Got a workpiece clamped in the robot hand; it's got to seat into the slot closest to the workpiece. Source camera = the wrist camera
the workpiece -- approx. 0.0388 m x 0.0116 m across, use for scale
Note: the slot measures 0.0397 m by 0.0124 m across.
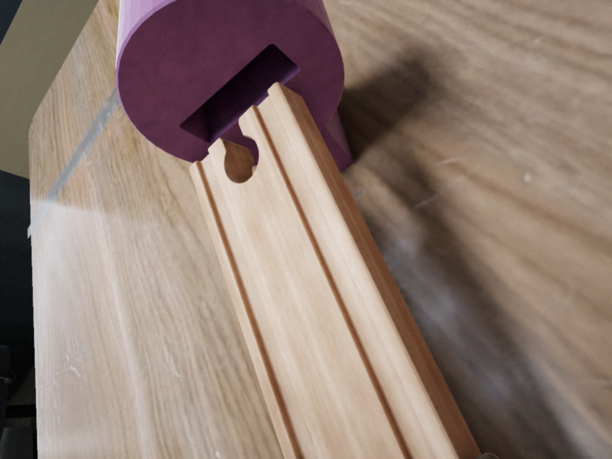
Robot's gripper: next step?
Tilt the workpiece's tail end 11° to the left and 5° nearer to the camera, pivoting on its leading end. Move the workpiece 3.3 mm nearer to the camera. Then guide it straight in.
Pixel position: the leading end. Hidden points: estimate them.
(242,132)
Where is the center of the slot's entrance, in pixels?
(237,99)
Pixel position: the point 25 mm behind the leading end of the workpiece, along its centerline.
(271,204)
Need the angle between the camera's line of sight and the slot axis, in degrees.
42
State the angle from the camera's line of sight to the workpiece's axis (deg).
53
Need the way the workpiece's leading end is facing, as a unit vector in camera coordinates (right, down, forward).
[-0.37, -0.85, 0.36]
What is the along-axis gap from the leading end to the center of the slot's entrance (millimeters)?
10.2
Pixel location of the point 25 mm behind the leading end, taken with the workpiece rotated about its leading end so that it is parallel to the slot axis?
(253,204)
